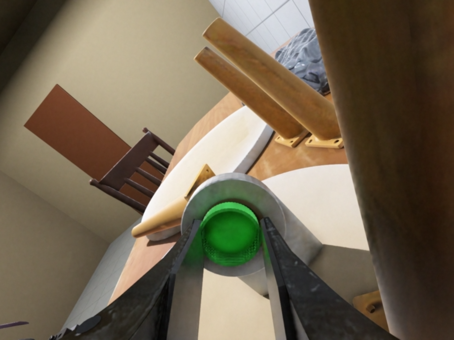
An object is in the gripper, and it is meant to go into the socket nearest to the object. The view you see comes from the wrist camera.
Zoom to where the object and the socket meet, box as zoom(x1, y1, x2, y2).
zoom(180, 160, 280, 260)
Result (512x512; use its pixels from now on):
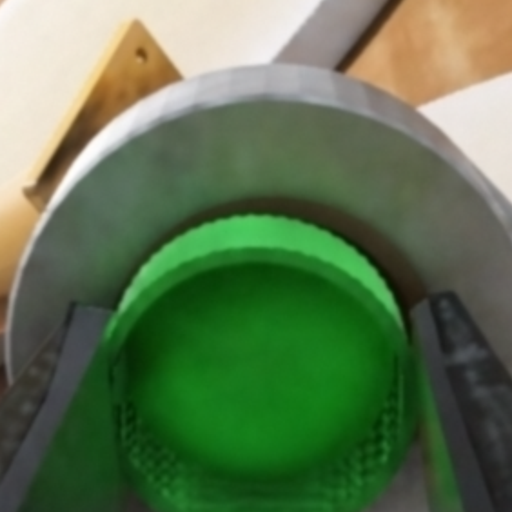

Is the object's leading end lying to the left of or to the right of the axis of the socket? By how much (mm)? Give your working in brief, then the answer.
Leading end at [258, 349], socket at [272, 358]
Gap along the axis ≈ 3.3 mm
Pushed straight in, it lands at [258, 337]
Its miss has a component of 14.3 px left
Scale that way ≈ 8.71 px/mm
Offset = 14.3 / 8.71 = 1.6 mm
Answer: Left, 1.6 mm

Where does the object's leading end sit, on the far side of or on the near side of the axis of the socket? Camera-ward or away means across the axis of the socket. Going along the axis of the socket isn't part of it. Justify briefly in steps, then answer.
Leading end at [258, 349], socket at [272, 358]
Gap along the axis ≈ 3.3 mm
Pushed straight in, it lands at [258, 337]
Its miss has a component of 20.6 px to the near side
Scale that way ≈ 8.2 px/mm
Offset = 20.6 / 8.2 = 2.5 mm
Answer: Near side

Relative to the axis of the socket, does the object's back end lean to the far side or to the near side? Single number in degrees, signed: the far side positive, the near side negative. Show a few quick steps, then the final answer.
If it were straight, the object would be seen about 24° from end-on
It's seen about 25° from end-on
Its back end leans 25 - 24 = 1° to the far side, so its leading end points to the near side
Answer: +1

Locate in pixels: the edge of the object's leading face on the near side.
[259, 210]

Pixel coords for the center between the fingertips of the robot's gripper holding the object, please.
[254, 293]

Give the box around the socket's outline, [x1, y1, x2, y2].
[127, 218, 418, 492]

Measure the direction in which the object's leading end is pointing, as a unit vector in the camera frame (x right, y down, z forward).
[0.02, -0.20, 0.98]

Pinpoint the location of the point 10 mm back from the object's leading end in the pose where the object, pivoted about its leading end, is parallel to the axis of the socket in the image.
[257, 389]

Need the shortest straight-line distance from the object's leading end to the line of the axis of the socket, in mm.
3.0 mm
